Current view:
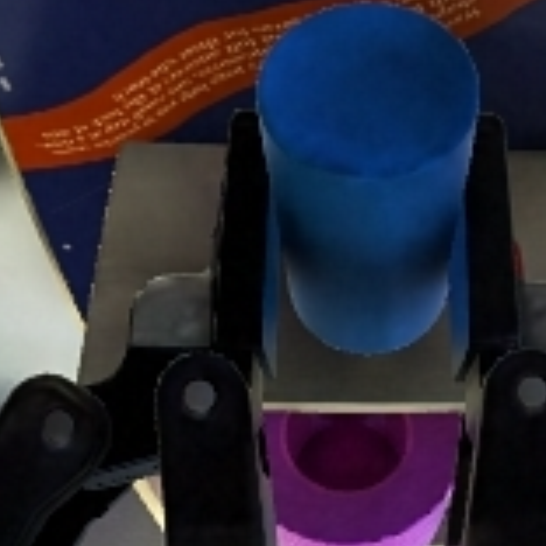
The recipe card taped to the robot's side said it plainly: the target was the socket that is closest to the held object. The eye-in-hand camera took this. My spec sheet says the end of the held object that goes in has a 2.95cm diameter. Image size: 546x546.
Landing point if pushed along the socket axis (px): (367, 416)
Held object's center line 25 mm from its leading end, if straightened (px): (369, 208)

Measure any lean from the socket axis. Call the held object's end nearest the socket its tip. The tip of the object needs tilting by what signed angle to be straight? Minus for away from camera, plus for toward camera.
+3°
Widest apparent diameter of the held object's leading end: 158 px
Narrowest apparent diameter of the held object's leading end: 142 px

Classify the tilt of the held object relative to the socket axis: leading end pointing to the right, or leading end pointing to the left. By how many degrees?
1 degree right

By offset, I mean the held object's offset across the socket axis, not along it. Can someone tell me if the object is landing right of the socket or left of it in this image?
It's landing right of it.

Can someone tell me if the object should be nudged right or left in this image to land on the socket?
It should be nudged left.
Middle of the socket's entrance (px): (346, 433)
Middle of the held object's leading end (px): (368, 282)

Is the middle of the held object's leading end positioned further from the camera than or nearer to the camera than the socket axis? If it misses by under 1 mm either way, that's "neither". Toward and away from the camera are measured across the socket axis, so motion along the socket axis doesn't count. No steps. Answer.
Further
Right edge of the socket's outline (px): (408, 432)

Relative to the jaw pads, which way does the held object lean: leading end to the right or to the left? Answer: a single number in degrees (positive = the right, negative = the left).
2
